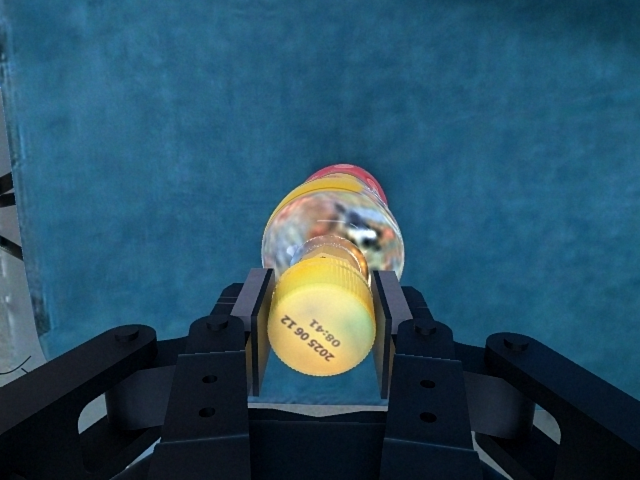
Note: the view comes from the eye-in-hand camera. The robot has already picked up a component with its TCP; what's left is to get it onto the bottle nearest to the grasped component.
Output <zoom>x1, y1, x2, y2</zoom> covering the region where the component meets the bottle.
<zoom>220, 160, 440, 380</zoom>
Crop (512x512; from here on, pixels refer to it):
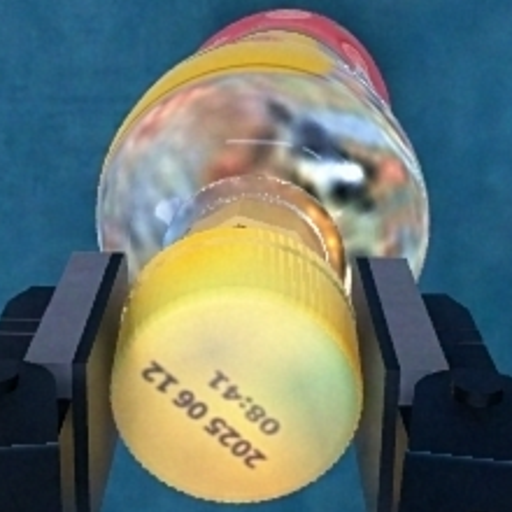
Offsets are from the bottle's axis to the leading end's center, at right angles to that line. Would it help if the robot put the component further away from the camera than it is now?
Yes
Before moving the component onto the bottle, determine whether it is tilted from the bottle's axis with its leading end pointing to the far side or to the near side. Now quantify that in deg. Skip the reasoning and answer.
11.0° to the near side
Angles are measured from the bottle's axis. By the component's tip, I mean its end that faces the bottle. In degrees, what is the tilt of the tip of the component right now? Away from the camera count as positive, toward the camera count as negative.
-11.0°
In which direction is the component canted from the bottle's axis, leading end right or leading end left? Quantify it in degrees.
5.2° left
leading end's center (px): [238, 332]
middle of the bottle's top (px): [247, 292]
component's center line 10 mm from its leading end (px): [237, 374]
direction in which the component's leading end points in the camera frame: [0.02, -0.40, 0.92]
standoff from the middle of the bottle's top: 34.3 mm
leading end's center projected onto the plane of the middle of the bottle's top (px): [253, 263]
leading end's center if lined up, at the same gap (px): [231, 368]
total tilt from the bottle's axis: 12.1°
